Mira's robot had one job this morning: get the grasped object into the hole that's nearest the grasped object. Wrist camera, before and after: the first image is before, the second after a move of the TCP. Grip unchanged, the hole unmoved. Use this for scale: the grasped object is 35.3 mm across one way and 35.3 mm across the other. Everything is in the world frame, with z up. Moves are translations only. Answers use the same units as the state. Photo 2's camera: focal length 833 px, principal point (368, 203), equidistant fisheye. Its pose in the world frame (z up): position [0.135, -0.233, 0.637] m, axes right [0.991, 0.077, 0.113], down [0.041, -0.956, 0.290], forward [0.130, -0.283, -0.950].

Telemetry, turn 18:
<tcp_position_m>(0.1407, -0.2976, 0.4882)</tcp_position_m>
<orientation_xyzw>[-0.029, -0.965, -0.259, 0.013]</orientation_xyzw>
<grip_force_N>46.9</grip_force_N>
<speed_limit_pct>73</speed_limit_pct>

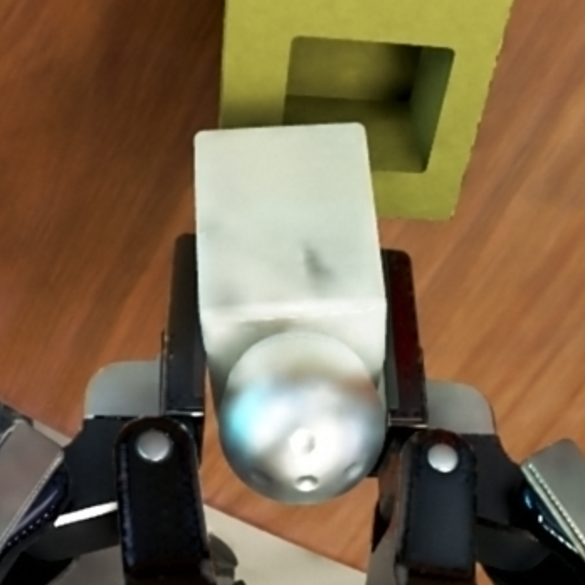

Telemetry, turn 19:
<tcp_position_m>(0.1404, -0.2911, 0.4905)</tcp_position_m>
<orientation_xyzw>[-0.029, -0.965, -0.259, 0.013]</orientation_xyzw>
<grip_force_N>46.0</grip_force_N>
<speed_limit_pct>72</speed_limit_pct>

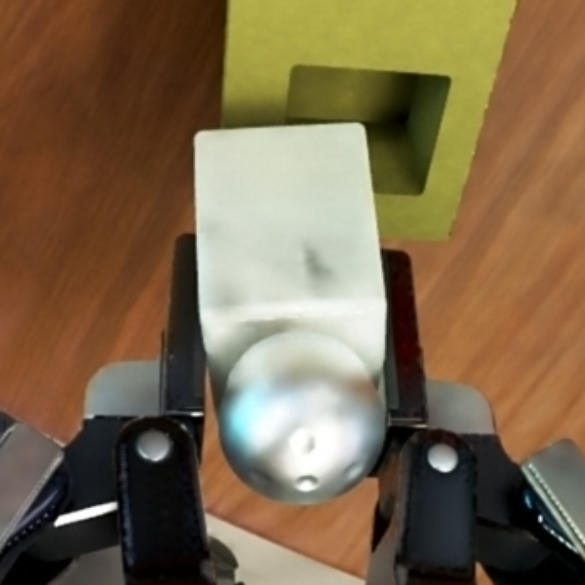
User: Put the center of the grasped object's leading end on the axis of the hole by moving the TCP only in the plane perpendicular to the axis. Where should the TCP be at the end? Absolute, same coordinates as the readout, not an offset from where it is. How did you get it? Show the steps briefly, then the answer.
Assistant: Now at (0.1404, -0.2911, 0.4905)
Move by (0.0183, 0.0041, 0.0015)
x: 0.1404 + 0.0183 = 0.1587
y: -0.2911 + 0.0041 = -0.2870
z: 0.4905 + 0.0015 = 0.4920
Final answer: (0.1587, -0.2870, 0.4920)
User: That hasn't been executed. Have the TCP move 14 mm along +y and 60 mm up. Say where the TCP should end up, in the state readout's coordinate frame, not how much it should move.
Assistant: (0.1404, -0.2771, 0.5505)
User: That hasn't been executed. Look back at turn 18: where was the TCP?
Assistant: (0.1407, -0.2976, 0.4882)
